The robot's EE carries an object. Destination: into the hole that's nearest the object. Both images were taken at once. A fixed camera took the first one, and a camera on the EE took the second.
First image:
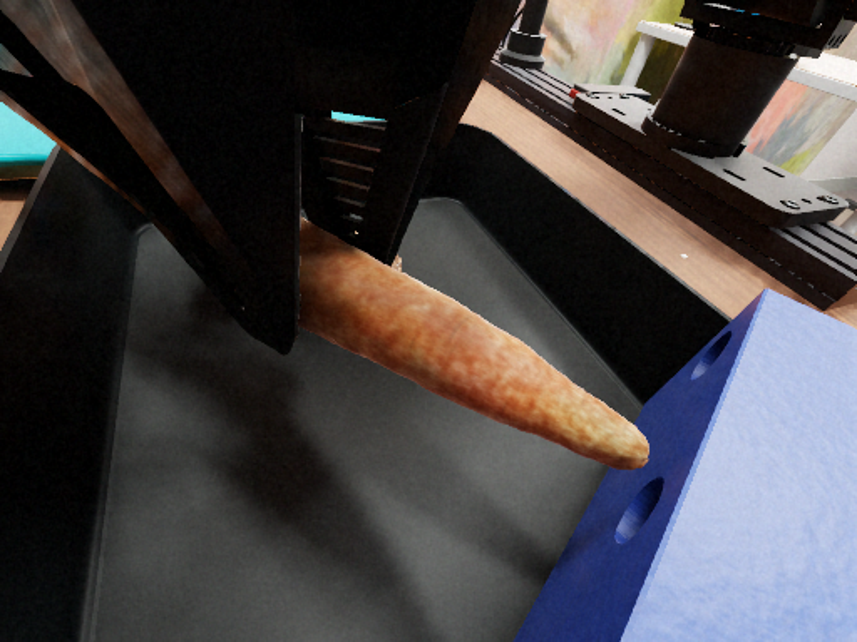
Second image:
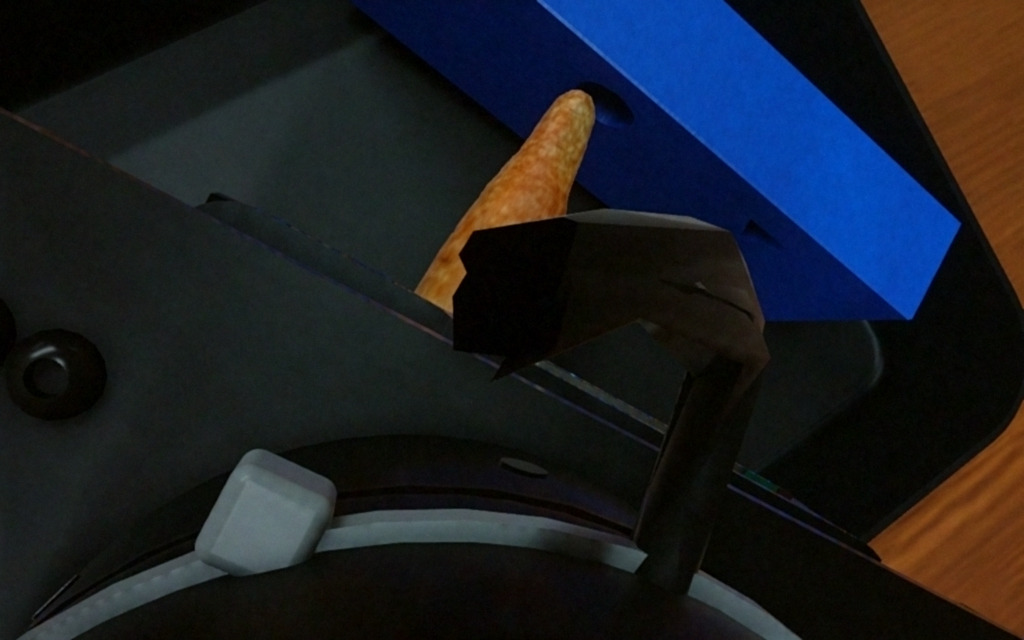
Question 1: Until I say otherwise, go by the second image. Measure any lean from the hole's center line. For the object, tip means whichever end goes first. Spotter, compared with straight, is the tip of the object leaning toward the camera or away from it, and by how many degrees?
Toward the camera, 6°
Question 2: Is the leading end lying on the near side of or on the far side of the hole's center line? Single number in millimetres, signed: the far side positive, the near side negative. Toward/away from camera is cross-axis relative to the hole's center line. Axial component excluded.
-7
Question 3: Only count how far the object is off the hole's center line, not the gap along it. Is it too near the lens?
Yes
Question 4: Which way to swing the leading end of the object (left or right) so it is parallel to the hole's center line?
Right
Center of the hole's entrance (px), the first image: (638, 509)
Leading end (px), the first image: (649, 460)
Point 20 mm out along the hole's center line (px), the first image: (537, 434)
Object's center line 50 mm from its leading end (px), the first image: (413, 334)
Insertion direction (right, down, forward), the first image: [0.75, 0.53, -0.39]
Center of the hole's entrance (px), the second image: (603, 105)
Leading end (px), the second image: (584, 91)
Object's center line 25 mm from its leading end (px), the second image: (525, 206)
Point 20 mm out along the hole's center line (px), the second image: (552, 185)
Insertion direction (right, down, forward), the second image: [0.52, -0.83, 0.19]
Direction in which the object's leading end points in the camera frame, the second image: [0.46, -0.89, 0.09]
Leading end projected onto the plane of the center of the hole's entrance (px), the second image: (593, 78)
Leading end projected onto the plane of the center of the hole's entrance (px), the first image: (667, 473)
